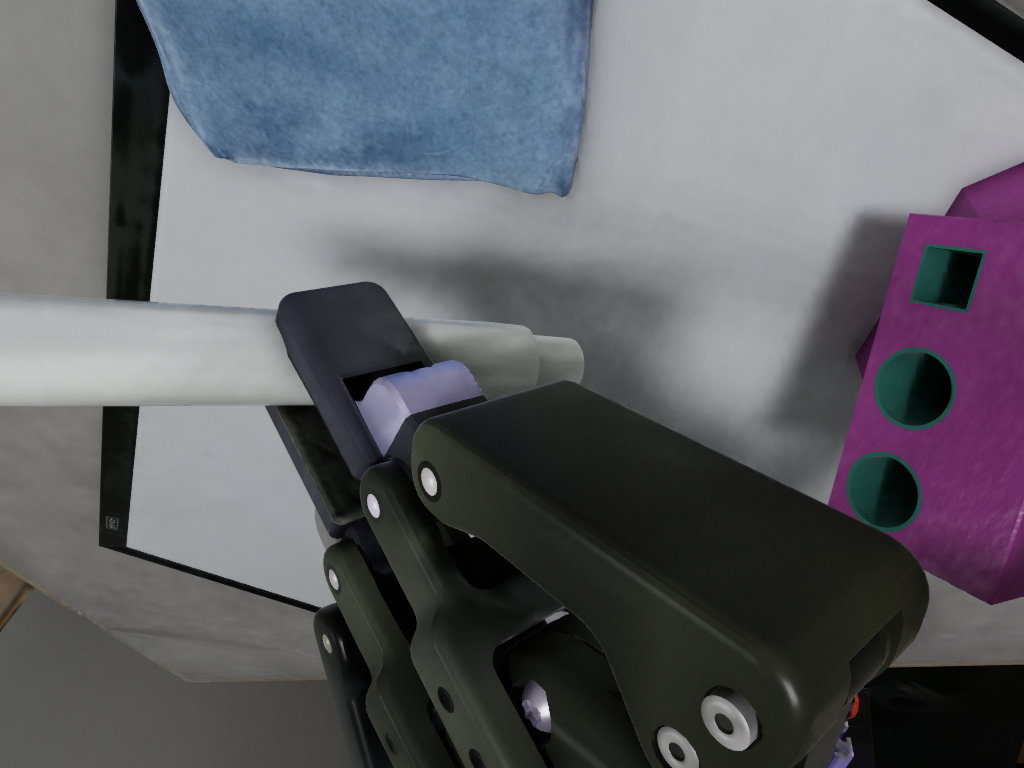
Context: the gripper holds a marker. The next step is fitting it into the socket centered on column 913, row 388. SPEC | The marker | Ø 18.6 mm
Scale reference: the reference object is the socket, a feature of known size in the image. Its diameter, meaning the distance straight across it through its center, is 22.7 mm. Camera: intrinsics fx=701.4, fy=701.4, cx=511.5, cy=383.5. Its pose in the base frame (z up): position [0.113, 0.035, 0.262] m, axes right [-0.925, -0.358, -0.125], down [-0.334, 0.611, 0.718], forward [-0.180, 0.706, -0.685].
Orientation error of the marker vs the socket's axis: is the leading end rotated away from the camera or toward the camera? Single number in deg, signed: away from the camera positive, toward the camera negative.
-1
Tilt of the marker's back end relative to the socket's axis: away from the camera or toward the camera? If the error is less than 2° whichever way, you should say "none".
none
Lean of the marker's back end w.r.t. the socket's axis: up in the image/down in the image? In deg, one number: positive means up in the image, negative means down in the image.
0
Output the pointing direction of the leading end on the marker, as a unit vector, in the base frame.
[-0.90, 0.03, -0.43]
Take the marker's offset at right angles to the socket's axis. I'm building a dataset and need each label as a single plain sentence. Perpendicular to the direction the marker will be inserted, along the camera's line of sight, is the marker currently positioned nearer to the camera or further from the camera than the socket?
It is positioned further from the camera.
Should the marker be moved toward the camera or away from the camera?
toward the camera
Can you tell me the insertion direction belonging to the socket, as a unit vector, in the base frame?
[-0.90, 0.04, -0.44]
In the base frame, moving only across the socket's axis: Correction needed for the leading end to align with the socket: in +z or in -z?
+z
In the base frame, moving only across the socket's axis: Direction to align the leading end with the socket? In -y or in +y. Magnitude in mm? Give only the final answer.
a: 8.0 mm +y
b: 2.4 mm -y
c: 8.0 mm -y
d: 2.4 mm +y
c
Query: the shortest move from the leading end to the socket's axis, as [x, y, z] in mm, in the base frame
[-5.4, -8.0, 10.3]
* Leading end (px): (570, 365)
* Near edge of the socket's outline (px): (951, 389)
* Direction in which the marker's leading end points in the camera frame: [0.88, 0.01, 0.48]
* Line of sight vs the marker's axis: 56°
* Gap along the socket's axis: 117.5 mm
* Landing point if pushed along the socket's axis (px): (872, 374)
